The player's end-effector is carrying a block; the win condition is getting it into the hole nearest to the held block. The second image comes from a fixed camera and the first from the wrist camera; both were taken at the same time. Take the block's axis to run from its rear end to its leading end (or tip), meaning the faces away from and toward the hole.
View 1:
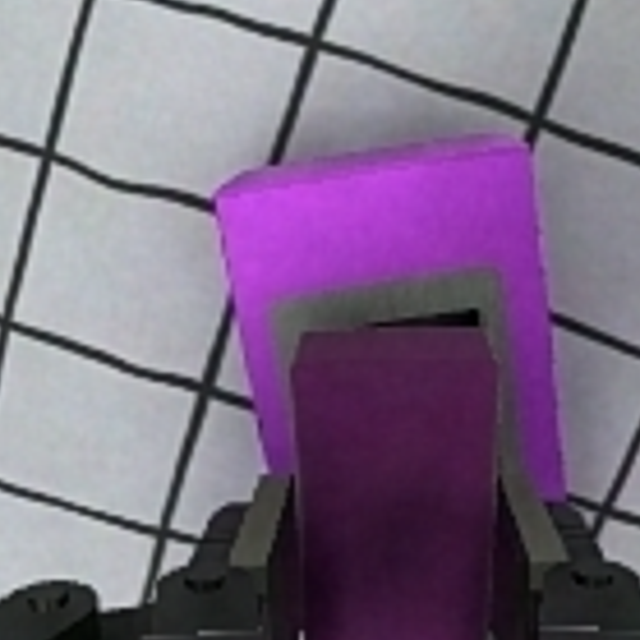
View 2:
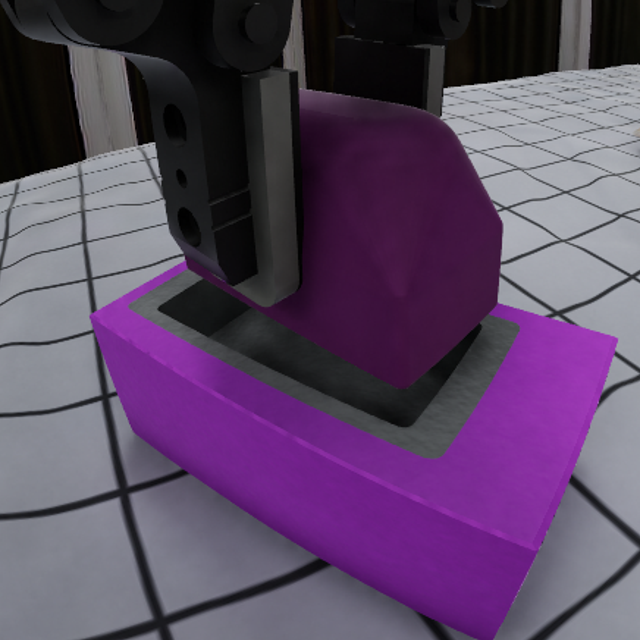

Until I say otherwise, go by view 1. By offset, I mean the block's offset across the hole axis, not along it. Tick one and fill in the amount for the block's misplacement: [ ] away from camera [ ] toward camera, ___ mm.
Toward camera, 2 mm

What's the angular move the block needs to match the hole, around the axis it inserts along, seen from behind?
8 degrees counterclockwise

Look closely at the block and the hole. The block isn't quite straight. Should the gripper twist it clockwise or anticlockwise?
anticlockwise

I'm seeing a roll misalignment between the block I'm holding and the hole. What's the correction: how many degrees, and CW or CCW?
8° CCW

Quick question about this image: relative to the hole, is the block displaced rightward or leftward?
It's displaced leftward.
